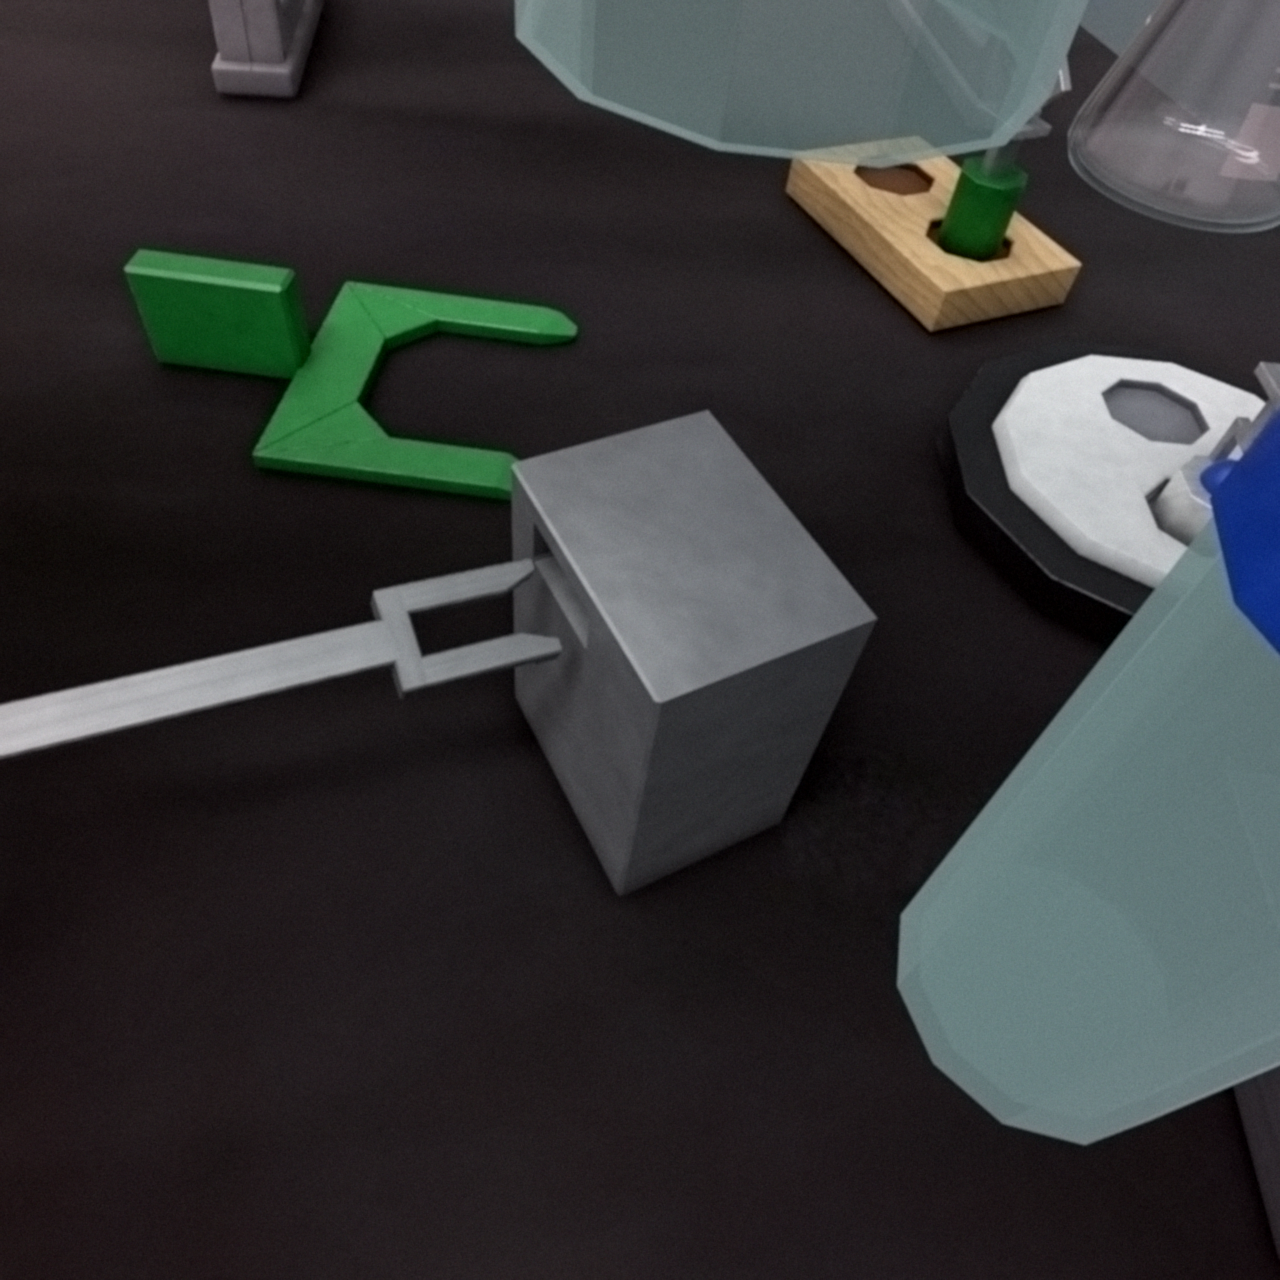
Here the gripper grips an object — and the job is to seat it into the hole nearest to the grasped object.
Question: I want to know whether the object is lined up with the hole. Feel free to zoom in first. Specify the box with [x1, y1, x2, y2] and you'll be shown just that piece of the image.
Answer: [0, 310, 590, 900]
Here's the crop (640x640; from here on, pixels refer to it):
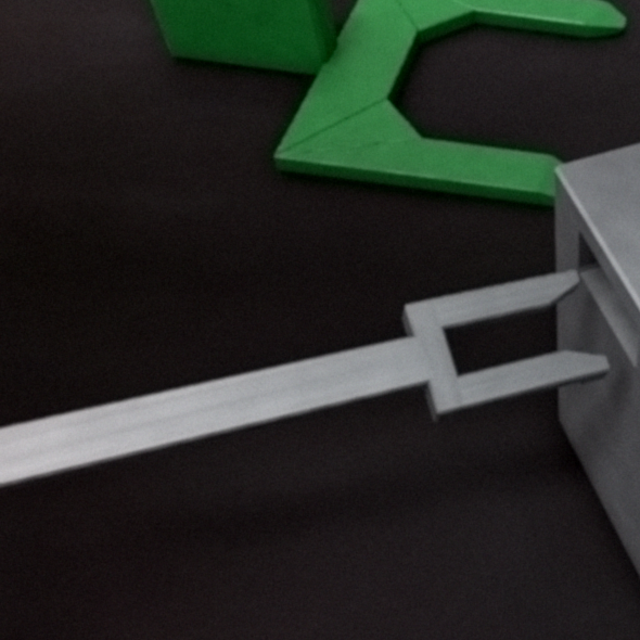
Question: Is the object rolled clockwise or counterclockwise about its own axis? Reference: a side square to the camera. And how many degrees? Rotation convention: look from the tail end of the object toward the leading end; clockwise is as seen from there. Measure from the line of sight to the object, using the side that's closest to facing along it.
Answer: 16° counterclockwise
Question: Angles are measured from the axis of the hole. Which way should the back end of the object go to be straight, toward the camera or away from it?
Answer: Away from the camera, by 4°.
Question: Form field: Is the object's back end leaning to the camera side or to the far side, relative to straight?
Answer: The back end leans 4° to the camera side.
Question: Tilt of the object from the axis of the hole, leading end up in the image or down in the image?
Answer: down
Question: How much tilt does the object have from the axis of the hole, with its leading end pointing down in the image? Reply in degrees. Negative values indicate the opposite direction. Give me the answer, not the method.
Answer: +5
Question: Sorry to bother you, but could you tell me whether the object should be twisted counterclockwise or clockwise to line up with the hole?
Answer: Counterclockwise
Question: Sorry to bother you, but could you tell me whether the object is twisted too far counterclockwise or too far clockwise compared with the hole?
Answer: Clockwise
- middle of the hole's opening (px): (607, 298)
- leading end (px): (590, 323)
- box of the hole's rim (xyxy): [578, 228, 639, 369]
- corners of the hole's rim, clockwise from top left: (578, 228), (639, 329), (635, 369), (578, 271)
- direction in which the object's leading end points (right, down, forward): [0.88, -0.23, 0.42]
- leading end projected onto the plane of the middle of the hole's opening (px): (613, 315)
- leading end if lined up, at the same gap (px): (584, 305)
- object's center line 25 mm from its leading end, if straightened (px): (397, 388)
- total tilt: 7°
